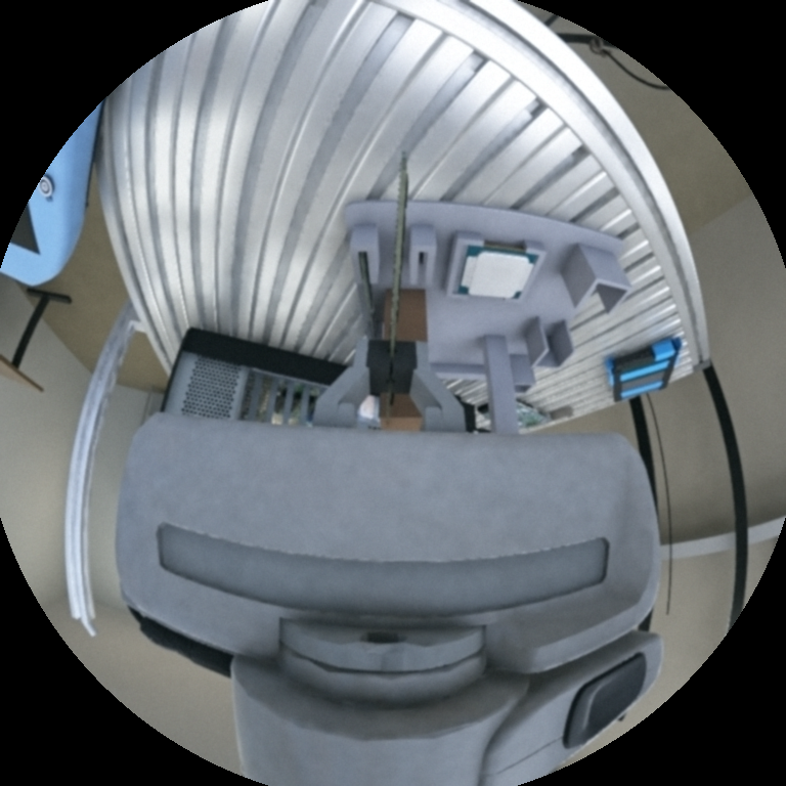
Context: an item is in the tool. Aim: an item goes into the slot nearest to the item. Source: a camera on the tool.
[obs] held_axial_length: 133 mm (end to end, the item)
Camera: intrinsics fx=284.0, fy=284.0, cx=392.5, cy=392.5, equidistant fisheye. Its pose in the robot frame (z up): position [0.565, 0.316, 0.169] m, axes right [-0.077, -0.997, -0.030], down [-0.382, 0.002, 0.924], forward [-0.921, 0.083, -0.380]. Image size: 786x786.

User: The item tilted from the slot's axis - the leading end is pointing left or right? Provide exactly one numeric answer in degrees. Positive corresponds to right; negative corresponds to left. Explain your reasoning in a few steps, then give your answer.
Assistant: Leading end at [388, 401]
50 mm back along its center line: [391, 347]
If it were straight, that would be at [384, 361]
The difference has a component of 7.6 px right
At about 2.2 px/mm, that's 7.6 / 2.2 = 3.5 mm
Its back end leans asin(3.5 / 50) = 4° that way, so its leading end points left
Answer: -4
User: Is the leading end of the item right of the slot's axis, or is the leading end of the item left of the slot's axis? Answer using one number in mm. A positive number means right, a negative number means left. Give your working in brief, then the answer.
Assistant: Leading end at [388, 401], slot at [392, 382]
Gap along the axis ≈ 9.8 mm
Pushed straight in, it lands at [388, 406]
Its miss has a component of 4.9 px left
Scale that way ≈ 1.53 px/mm
Offset = 4.9 / 1.53 = 3.2 mm
Answer: -3.2
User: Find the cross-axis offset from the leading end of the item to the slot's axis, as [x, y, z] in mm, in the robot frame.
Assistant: [-0.1, -1.6, -17.1]
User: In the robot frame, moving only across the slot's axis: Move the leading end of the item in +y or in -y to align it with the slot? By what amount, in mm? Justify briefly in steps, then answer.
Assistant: Move right ≈ 3.2 mm, along [-0.06, -0.99, -0.09]
Move away from the camera ≈ 16.9 mm, along [0.01, 0.09, -1.00]
y: 3.2 × -0.99 + 16.9 × 0.09 = -1.6 mm
Answer: -y, 1.6 mm
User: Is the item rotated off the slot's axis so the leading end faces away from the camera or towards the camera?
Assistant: towards
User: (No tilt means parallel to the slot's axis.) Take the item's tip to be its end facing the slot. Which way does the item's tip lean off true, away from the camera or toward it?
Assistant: Toward
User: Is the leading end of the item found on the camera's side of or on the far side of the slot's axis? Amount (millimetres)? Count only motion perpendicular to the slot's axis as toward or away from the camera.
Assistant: camera's side, 16.9 mm
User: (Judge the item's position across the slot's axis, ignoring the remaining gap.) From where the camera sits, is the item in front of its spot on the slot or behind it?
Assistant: in front
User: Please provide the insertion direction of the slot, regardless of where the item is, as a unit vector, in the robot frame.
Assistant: [-1.00, 0.06, 0.00]
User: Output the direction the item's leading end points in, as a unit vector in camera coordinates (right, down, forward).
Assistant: [-0.04, 0.52, 0.85]
